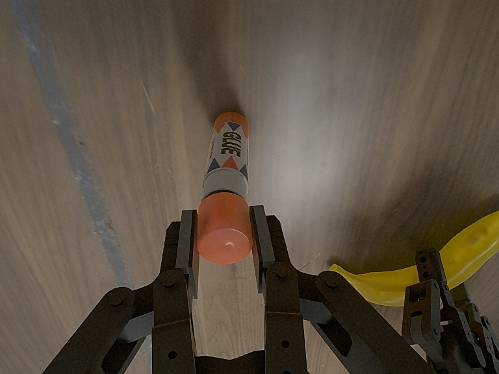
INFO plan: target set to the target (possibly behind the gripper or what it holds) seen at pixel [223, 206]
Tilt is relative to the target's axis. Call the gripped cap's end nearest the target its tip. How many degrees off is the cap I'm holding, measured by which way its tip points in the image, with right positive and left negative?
-5°
